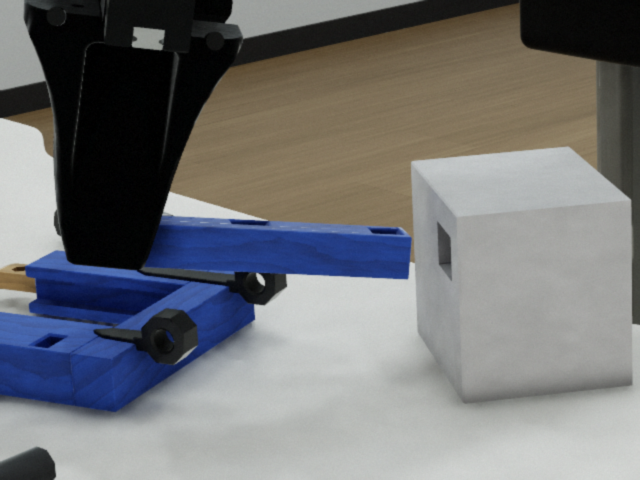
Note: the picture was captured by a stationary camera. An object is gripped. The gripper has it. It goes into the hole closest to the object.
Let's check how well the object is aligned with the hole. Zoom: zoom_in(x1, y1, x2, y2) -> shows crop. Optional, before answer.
zoom_in(200, 100, 530, 430)
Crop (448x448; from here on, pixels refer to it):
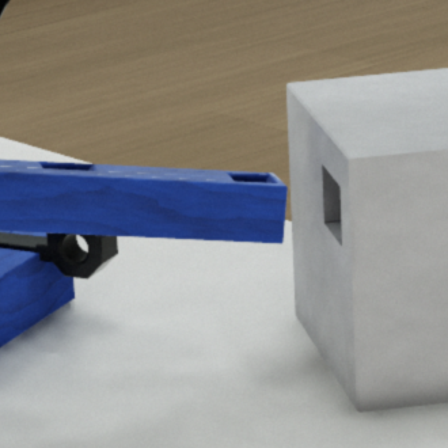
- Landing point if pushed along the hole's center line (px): (331, 202)
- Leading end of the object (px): (278, 208)
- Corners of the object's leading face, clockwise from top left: (274, 172), (288, 186), (283, 244), (270, 229)
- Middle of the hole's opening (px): (332, 205)
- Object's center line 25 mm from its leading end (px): (159, 202)
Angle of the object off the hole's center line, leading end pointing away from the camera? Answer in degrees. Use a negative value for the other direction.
0
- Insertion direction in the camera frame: [0.99, -0.10, 0.14]
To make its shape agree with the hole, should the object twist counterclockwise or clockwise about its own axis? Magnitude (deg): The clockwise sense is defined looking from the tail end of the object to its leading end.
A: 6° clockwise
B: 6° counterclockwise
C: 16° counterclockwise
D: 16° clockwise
A
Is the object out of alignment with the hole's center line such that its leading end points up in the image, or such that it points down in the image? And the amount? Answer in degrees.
8° down
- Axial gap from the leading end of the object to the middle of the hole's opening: 11.2 mm
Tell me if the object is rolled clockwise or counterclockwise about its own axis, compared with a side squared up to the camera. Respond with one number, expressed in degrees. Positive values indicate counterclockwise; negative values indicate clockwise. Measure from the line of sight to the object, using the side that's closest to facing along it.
-10
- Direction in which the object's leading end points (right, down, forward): [0.99, 0.05, 0.14]
